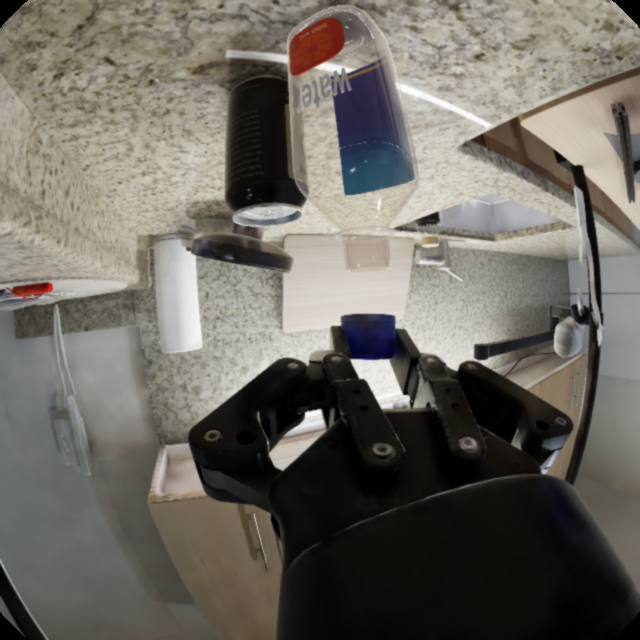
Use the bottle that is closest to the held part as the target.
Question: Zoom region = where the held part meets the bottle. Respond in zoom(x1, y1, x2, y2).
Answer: zoom(310, 250, 450, 390)
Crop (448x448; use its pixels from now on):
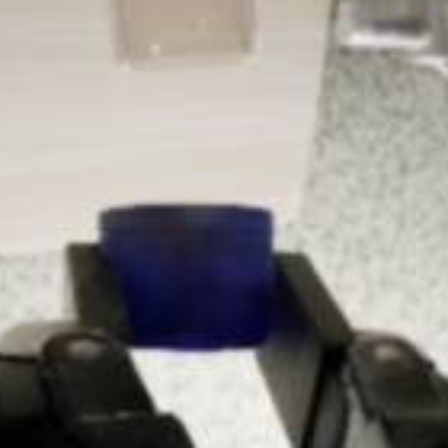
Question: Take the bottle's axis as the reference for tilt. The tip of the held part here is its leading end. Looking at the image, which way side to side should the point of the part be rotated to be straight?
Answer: Left
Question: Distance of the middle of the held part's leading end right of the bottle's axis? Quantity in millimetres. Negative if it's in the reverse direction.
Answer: -2.0
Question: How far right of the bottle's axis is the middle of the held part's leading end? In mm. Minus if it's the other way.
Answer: -2.0
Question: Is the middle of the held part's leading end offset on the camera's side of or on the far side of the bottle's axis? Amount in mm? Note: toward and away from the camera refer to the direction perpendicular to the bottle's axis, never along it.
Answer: Can't tell exactly from this view: probably between 4.0 mm to the far side and 30.0 mm to the far side. I'd look again from closer, or from another side.
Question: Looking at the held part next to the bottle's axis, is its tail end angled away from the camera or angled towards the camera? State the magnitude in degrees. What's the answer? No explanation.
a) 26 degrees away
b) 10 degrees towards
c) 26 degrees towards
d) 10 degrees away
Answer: b
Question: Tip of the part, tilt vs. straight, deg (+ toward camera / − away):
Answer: -10°
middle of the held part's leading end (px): [186, 213]
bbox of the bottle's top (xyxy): [111, 54, 263, 72]
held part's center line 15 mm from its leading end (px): [185, 300]
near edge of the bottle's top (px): [187, 56]
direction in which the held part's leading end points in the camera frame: [0.01, -1.00, 0.10]
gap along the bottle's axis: 25.1 mm
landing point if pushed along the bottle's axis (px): [175, 68]
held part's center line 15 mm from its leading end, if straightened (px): [191, 298]
